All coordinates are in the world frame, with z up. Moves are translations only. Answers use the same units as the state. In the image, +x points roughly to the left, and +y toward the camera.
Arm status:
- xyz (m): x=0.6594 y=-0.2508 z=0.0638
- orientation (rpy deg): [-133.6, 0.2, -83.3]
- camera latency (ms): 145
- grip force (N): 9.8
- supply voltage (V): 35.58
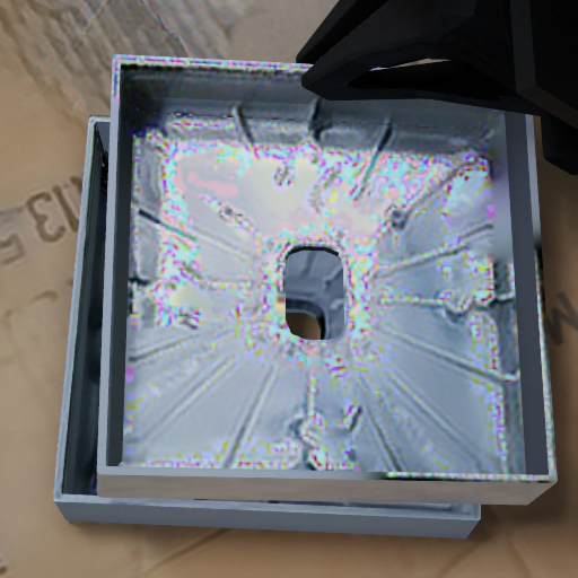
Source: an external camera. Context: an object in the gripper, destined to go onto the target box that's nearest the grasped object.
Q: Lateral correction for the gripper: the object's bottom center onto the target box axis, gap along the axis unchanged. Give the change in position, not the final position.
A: x=0.0116 y=0.0026 z=0.0000
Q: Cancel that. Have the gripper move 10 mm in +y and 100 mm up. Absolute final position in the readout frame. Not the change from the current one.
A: x=0.6594 y=-0.2408 z=0.1638
